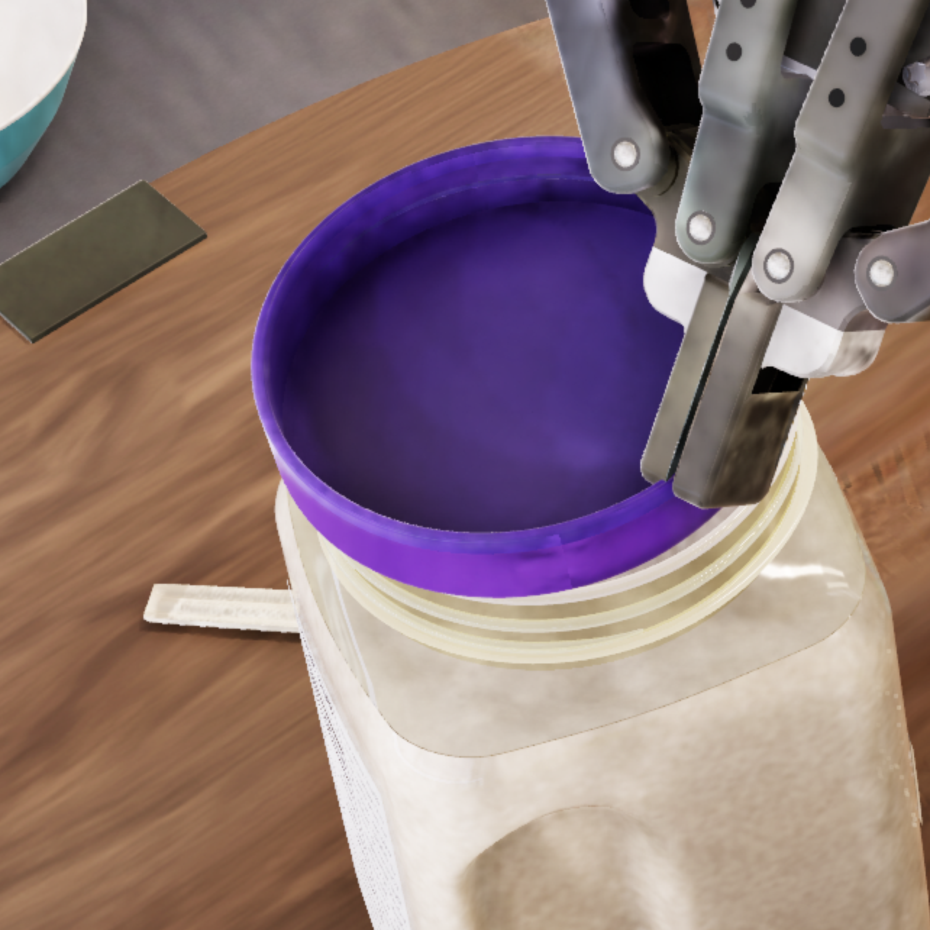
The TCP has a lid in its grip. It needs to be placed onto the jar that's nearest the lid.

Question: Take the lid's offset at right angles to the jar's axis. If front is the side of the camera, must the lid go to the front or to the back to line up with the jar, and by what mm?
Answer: To the back, 8 mm.

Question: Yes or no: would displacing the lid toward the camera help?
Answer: No

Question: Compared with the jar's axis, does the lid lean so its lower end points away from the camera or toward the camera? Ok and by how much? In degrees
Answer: 4 degrees away

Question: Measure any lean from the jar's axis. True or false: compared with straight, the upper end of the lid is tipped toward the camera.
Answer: True

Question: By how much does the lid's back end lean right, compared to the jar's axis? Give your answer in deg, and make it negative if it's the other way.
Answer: -2

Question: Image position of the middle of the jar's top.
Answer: (552, 415)

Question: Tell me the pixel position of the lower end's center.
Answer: (527, 394)

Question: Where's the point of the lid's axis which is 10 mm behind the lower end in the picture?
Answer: (518, 357)

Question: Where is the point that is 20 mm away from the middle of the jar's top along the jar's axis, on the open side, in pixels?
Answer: (538, 335)

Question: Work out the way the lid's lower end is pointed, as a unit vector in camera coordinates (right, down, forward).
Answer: [0.16, 0.67, 0.72]

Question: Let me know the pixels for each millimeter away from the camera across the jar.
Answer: 3.9

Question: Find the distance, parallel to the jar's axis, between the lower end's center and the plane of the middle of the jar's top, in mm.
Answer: 14 mm

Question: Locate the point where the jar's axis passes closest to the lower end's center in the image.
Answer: (543, 360)

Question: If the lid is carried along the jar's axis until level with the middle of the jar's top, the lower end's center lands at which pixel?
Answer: (537, 449)

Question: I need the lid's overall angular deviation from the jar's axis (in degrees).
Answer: 4
